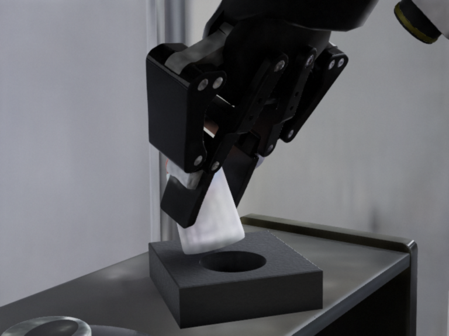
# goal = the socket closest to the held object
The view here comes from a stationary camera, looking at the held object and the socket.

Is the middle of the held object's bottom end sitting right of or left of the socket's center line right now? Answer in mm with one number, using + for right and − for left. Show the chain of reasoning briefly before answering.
Lower end at [214, 245], socket at [232, 261]
Gap along the axis ≈ 6.4 mm
Pushed straight in, it lands at [215, 256]
Its miss has a component of 17.9 px left
Scale that way ≈ 1.82 px/mm
Offset = 17.9 / 1.82 = 9.8 mm
So: -9.8
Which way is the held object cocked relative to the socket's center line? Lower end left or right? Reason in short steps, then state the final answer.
Lower end at [214, 245]
20 mm back along its center line: [205, 210]
If it were straight, that would be at [213, 210]
The difference has a component of 9.0 px left
At about 1.82 px/mm, that's 9.0 / 1.82 = 4.9 mm
Its back end leans asin(4.9 / 20) = 14° that way, so its lower end points right
So: Right
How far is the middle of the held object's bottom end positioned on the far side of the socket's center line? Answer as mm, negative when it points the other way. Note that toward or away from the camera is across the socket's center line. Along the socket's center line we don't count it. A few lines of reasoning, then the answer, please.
Lower end at [214, 245], socket at [232, 261]
Gap along the axis ≈ 6.4 mm
Pushed straight in, it lands at [215, 256]
Its miss has a component of 5.1 px away from the camera
Scale that way ≈ 0.57 px/mm
Offset = 5.1 / 0.57 = 8.9 mm
So: 8.9
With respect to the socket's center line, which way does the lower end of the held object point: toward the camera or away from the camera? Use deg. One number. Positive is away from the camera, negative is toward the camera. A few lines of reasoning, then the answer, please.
If it were straight, the held object would be seen about 73° from end-on
It's seen about 82° from end-on
Its back end leans 82 - 73 = 9° away from the camera, so its lower end points toward the camera
So: -9
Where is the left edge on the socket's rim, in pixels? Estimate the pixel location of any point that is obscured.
[199, 261]
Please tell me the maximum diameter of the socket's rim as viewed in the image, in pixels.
67 px
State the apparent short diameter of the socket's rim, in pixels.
21 px
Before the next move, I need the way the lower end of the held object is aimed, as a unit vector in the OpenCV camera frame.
[0.27, 0.96, 0.04]
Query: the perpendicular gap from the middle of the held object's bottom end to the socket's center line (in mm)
13.2 mm
